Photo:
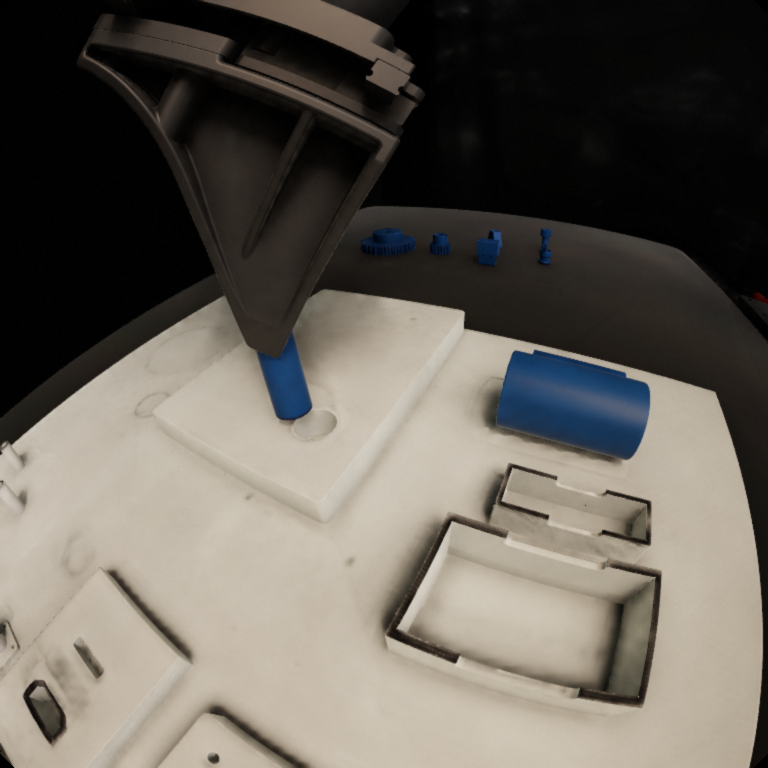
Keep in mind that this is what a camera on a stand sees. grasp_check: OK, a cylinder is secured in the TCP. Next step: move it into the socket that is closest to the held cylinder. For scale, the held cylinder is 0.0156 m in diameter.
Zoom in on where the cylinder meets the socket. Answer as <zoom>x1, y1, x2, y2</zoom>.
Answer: <zoom>240, 340, 370, 470</zoom>
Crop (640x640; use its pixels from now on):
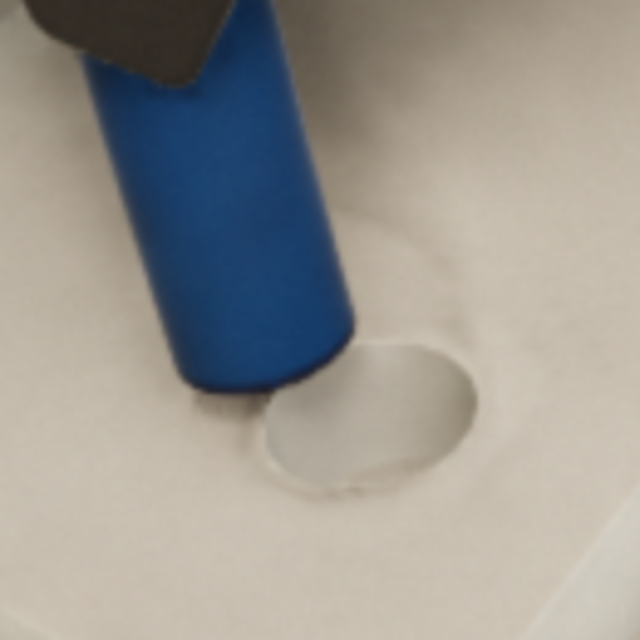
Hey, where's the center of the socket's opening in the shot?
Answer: [369, 411]
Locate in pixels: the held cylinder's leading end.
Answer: [266, 345]
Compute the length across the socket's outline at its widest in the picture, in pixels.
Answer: 214 px
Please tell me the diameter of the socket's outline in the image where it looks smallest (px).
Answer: 140 px
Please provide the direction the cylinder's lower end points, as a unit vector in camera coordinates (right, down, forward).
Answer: [0.13, 0.87, 0.48]
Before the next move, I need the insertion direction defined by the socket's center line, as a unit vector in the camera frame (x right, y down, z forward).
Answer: [0.06, 0.80, 0.59]
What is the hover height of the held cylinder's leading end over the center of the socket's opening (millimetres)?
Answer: 2.5 mm
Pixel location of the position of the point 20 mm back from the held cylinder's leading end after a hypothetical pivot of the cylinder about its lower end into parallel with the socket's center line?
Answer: [213, 144]
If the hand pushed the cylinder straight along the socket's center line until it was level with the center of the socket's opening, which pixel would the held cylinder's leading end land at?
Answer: [272, 368]
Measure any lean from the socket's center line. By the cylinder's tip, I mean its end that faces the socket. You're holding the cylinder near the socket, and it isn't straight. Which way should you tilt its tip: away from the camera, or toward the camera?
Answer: away
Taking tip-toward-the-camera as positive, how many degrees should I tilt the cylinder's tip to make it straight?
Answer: -8.6 degrees
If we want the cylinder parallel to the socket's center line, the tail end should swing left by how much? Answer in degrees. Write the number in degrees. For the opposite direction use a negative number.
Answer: -1.7
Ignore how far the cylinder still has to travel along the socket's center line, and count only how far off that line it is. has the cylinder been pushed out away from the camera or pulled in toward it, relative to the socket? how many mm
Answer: pushed out away from the camera, 8.2 mm
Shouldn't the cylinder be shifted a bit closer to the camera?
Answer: Yes
